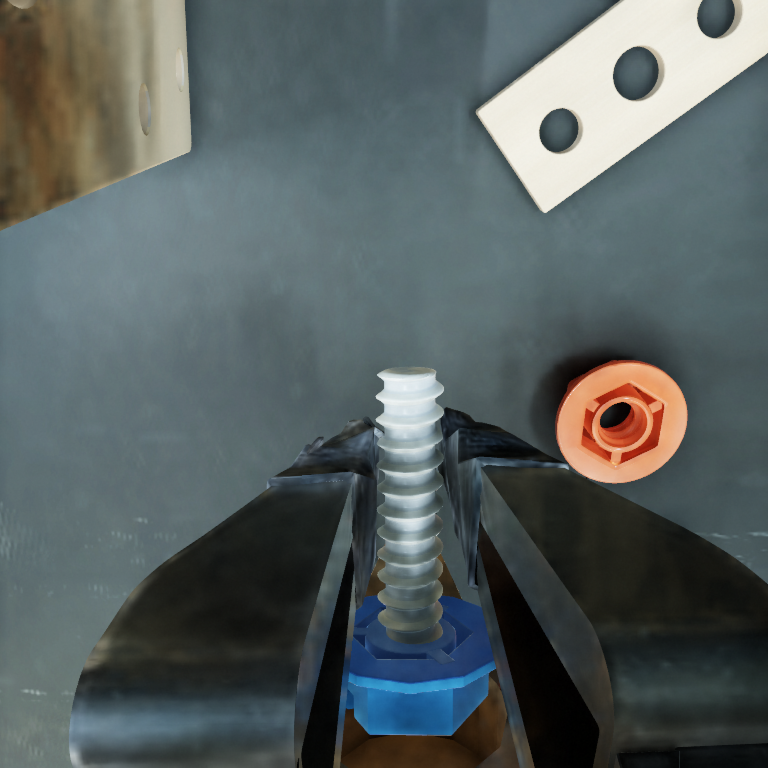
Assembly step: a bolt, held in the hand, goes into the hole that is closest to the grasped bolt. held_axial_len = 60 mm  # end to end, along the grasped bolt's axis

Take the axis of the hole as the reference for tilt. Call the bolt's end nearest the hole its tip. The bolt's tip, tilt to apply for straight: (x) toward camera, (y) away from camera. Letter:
y
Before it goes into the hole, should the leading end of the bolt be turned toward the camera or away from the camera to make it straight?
away
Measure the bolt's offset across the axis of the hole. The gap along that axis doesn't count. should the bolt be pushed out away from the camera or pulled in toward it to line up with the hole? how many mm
pushed out away from the camera, 1.6 mm
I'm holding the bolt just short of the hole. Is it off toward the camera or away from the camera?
It's off toward the camera.
